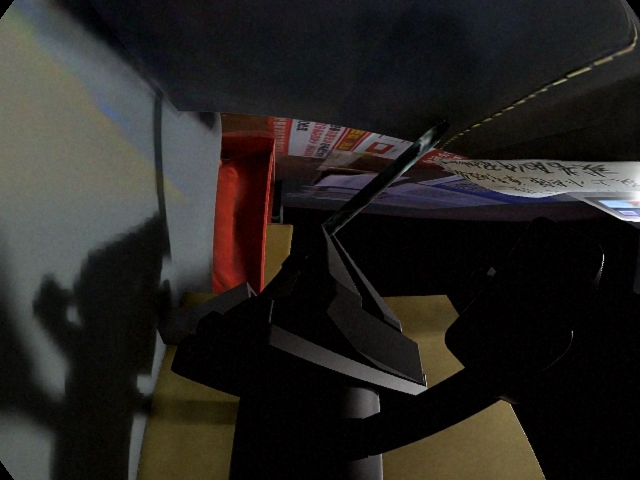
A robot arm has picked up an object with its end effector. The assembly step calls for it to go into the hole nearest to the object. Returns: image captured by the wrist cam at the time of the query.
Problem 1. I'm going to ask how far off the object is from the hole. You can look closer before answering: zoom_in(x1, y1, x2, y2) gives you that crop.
zoom_in(210, 240, 310, 340)
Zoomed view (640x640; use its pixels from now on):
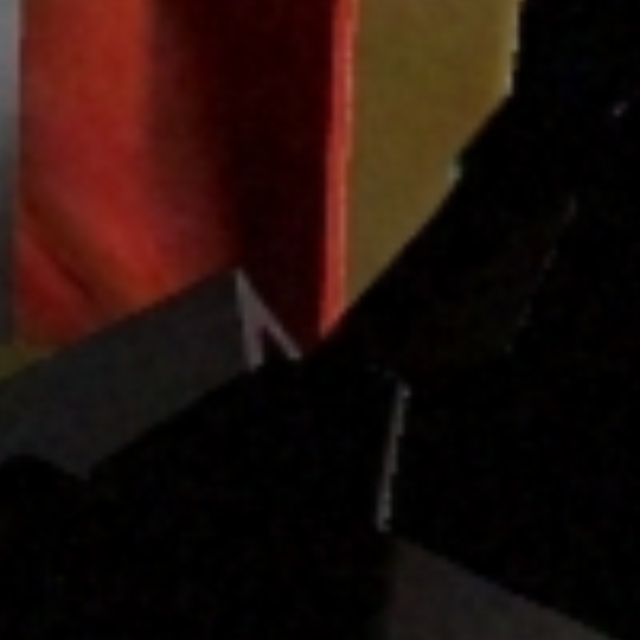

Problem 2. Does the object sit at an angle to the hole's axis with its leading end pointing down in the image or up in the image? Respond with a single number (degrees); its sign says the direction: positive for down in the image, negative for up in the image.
12

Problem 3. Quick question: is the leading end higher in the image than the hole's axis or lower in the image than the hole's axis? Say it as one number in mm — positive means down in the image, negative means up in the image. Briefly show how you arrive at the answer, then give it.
Leading end at (470, 183), hole at (283, 372)
Gap along the axis ≈ 25.5 mm
Pushed straight in, it lands at (261, 288)
Its miss has a component of 84.8 px up in the image
Scale that way ≈ 9.55 px/mm
Offset = 84.8 / 9.55 = 8.9 mm
Final answer: -8.9

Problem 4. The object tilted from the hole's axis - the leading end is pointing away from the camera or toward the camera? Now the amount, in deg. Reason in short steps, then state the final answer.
If it were straight, the object would be seen about 84° from end-on
It's seen about 61° from end-on
Its back end leans 84 - 61 = 23° toward the camera, so its leading end points away from the camera
Final answer: Away, 23°
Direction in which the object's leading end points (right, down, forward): [-0.71, 0.62, 0.32]
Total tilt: 27°
